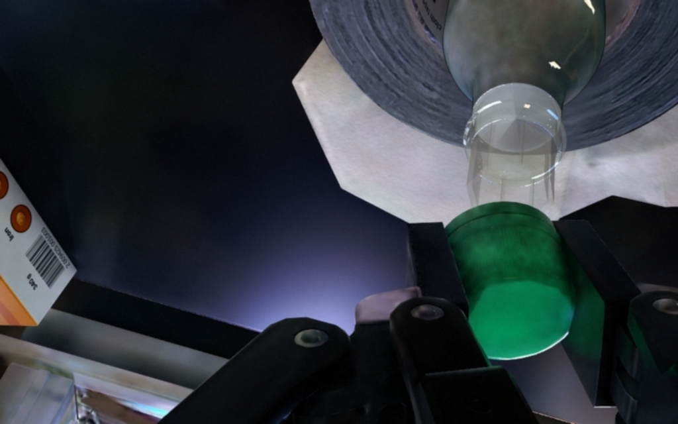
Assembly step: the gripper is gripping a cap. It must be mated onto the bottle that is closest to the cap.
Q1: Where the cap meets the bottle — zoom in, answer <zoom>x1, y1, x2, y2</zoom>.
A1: <zoom>310, 0, 640, 330</zoom>
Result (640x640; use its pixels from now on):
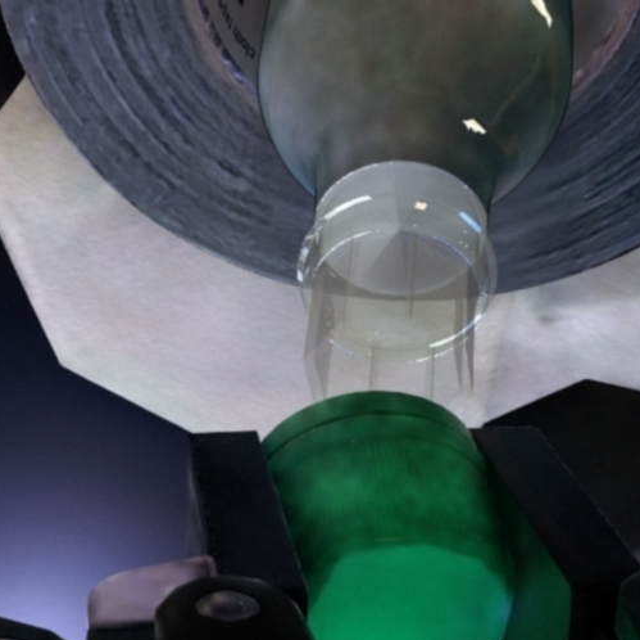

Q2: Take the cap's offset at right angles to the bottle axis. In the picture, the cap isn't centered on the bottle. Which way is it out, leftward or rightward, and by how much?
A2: Leftward, 2.0 mm

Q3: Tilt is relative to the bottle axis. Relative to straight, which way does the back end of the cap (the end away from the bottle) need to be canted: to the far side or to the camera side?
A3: Far side

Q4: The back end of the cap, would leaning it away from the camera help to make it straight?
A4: Yes

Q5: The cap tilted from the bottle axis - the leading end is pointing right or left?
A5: left

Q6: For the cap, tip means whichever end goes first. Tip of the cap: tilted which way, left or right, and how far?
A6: 12.3° to the left

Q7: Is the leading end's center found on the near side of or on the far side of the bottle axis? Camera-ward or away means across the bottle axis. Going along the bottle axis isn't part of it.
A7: near side

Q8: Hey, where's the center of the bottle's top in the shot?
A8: (387, 378)

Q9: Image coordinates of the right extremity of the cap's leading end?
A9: (478, 470)

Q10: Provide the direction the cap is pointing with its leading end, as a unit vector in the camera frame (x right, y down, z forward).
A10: [-0.01, -0.67, 0.74]

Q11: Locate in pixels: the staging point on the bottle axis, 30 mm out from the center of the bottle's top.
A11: (372, 564)

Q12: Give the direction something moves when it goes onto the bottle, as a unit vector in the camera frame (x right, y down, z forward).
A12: [0.20, -0.70, 0.69]

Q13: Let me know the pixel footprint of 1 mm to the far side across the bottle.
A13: 5.9

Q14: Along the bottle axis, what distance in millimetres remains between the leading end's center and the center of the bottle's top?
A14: 24.6 mm

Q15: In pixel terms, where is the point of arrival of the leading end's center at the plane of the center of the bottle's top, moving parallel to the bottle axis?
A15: (374, 327)

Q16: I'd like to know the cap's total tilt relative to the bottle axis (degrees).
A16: 12.5 degrees
